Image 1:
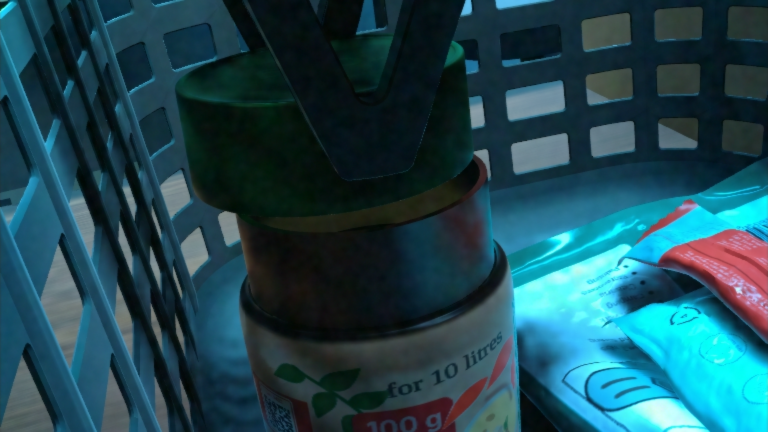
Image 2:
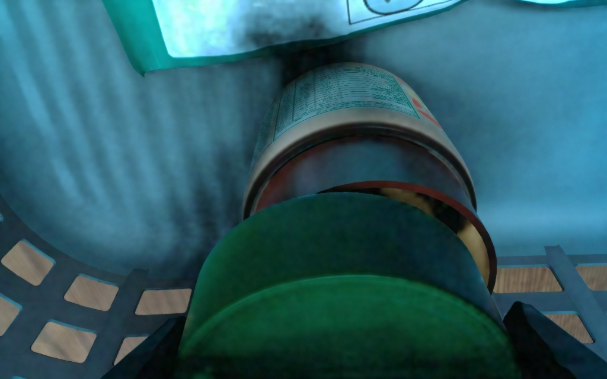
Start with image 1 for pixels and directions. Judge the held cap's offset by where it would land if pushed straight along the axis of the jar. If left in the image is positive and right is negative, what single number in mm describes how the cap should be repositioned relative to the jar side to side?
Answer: -5.5 mm
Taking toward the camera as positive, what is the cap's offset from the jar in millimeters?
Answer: -7.3 mm
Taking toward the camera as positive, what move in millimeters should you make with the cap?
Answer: 7.3 mm
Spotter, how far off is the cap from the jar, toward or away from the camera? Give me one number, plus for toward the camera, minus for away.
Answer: -7.3 mm
